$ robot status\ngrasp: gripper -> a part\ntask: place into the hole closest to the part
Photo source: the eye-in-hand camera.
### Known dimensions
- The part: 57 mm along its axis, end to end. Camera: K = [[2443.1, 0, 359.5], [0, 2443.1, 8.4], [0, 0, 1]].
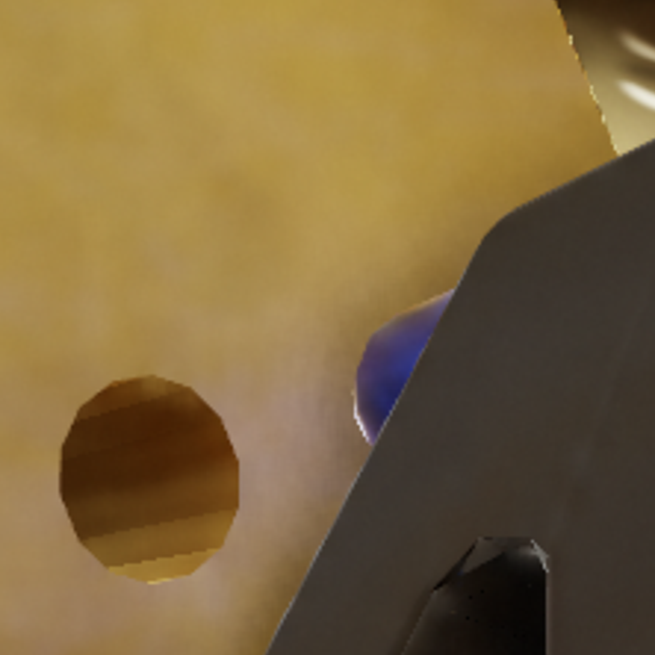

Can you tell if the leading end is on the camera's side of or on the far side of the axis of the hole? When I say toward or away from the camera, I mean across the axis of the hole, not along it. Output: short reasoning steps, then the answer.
Leading end at (402, 405), hole at (151, 477)
Gap along the axis ≈ 3.8 mm
Pushed straight in, it lands at (353, 417)
Its miss has a component of 210.1 px away from the camera
Scale that way ≈ 21.14 px/mm
Offset = 210.1 / 21.14 = 9.9 mm
Final answer: Far side

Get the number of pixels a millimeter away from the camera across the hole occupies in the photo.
22.4

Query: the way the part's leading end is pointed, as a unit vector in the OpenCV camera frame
[-0.54, 0.34, 0.77]

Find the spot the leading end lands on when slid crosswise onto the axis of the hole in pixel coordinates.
(196, 467)
